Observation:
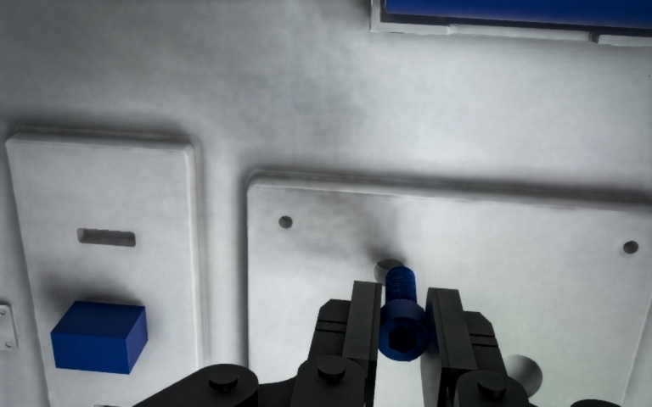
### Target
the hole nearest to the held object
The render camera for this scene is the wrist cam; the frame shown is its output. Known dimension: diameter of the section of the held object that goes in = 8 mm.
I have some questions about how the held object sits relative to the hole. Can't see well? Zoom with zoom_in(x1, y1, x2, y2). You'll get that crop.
zoom_in(330, 230, 470, 370)
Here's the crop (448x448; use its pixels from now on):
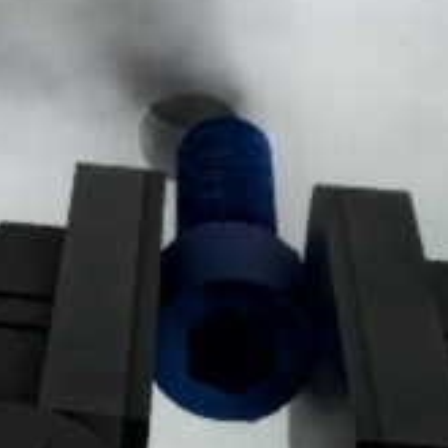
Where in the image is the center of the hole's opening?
[190, 138]
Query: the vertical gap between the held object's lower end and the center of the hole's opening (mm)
4 mm
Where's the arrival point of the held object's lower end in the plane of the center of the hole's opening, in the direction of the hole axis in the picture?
[223, 134]
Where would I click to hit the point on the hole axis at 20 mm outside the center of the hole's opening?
[189, 269]
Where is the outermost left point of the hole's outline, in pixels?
[138, 138]
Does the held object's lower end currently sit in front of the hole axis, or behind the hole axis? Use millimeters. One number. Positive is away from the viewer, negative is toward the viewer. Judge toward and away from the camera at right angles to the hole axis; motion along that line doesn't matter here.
0
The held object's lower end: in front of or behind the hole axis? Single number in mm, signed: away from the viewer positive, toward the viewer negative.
0
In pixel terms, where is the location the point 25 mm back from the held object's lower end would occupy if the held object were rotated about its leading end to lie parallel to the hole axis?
[226, 332]
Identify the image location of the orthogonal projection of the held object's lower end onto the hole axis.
[190, 161]
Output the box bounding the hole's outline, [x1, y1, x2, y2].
[138, 93, 242, 182]
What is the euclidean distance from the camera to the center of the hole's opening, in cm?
18.9 cm
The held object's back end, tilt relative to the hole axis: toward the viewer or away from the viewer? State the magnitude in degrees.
Toward, 1.2 degrees
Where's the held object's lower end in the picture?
[223, 157]
